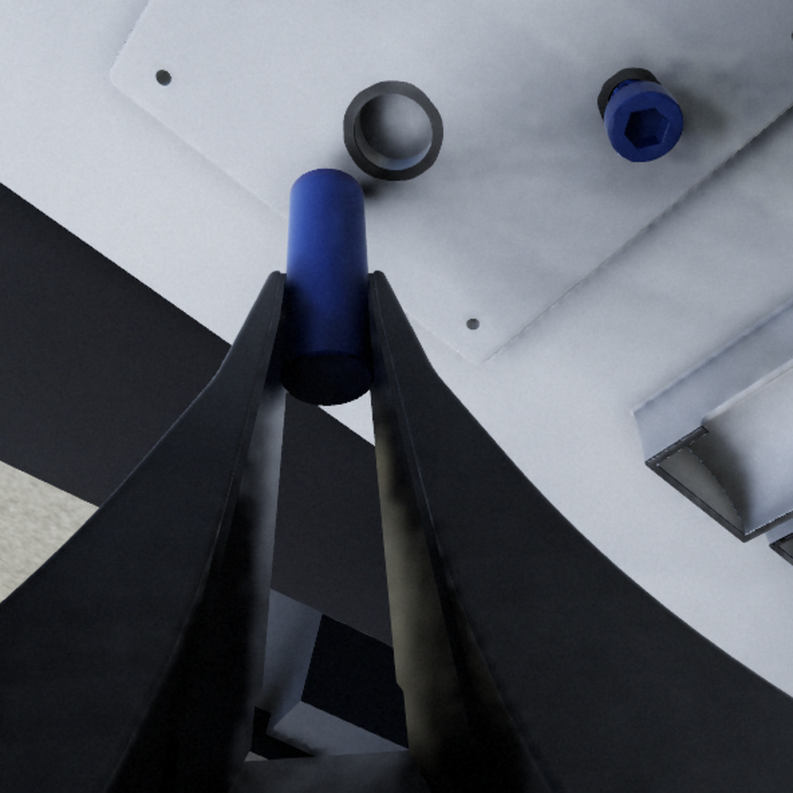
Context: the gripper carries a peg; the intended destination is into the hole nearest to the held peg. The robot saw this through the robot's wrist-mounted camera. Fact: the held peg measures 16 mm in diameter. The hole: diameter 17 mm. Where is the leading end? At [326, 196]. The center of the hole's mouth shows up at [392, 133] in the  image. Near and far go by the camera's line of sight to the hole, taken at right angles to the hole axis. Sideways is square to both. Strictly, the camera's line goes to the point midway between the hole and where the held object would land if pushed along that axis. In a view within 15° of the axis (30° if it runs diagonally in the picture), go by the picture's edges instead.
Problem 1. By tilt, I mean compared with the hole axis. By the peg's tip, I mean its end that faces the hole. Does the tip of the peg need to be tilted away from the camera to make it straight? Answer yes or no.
yes
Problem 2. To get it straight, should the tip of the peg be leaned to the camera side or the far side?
Lean it 10° to the far side.
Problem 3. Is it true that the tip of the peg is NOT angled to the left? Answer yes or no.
no
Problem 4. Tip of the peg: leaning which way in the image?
Left
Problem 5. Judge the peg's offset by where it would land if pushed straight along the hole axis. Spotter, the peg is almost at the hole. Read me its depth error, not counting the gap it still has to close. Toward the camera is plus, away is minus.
-17 mm
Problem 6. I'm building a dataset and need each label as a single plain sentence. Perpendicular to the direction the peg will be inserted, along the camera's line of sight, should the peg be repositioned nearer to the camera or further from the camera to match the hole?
It should be repositioned nearer to the camera.
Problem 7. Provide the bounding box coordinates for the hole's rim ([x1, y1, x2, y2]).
[353, 93, 432, 171]
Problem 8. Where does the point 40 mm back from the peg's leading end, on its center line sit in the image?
[327, 340]
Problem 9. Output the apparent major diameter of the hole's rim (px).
80 px
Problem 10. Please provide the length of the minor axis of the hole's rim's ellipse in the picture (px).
76 px
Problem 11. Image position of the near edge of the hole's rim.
[411, 98]
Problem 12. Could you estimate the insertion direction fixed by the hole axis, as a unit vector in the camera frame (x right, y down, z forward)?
[0.13, -0.52, 0.84]
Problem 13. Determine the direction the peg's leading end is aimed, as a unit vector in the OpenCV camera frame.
[-0.07, -0.75, 0.66]
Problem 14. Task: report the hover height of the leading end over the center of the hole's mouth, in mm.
8 mm
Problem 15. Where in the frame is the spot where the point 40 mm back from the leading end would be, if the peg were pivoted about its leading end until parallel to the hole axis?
[275, 288]
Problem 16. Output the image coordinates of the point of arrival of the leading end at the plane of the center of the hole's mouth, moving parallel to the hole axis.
[334, 183]
